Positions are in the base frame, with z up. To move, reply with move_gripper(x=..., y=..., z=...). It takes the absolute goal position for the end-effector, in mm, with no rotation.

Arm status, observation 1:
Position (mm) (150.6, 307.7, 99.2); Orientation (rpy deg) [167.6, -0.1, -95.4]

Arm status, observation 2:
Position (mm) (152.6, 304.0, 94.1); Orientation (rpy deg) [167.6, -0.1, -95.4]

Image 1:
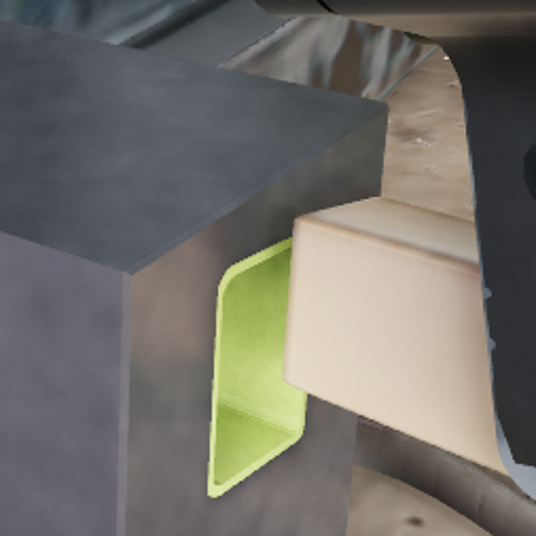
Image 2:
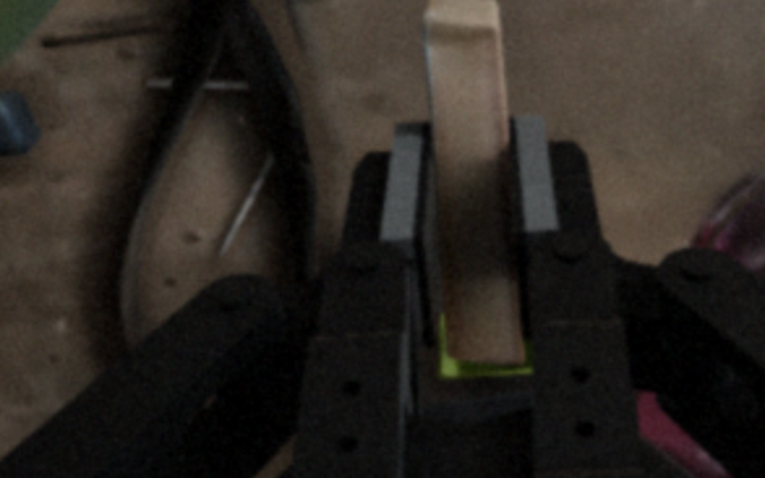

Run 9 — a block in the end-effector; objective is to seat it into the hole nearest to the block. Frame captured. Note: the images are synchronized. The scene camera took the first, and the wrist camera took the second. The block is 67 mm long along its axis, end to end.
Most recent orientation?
[167.6, -0.1, -95.4]
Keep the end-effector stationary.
move_gripper(x=152.6, y=304.0, z=94.1)
